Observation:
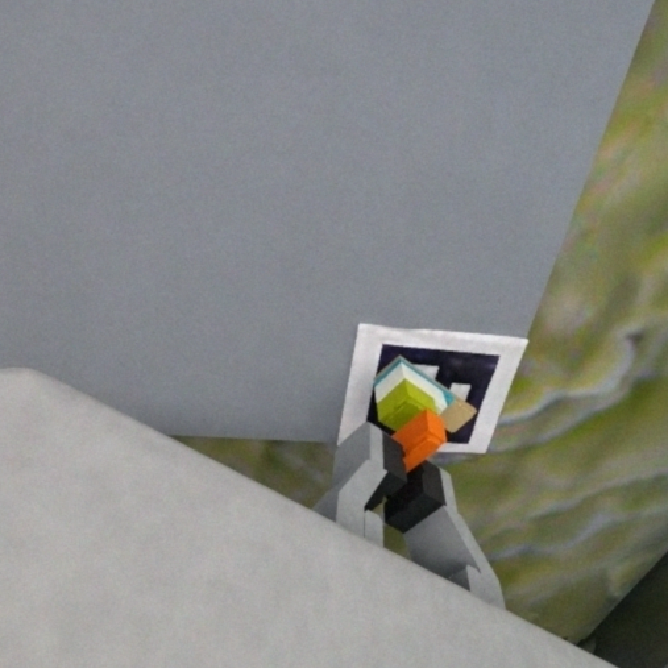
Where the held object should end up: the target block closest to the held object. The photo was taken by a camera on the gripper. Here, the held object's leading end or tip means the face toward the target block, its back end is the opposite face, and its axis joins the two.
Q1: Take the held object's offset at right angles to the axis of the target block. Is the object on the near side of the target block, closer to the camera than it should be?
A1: Yes

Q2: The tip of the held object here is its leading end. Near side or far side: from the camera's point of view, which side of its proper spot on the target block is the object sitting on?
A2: Near side

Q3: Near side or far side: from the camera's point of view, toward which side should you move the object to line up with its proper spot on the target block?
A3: Far side

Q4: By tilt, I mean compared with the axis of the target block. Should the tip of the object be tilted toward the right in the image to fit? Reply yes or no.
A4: no

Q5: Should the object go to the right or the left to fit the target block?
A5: It should go to the right.
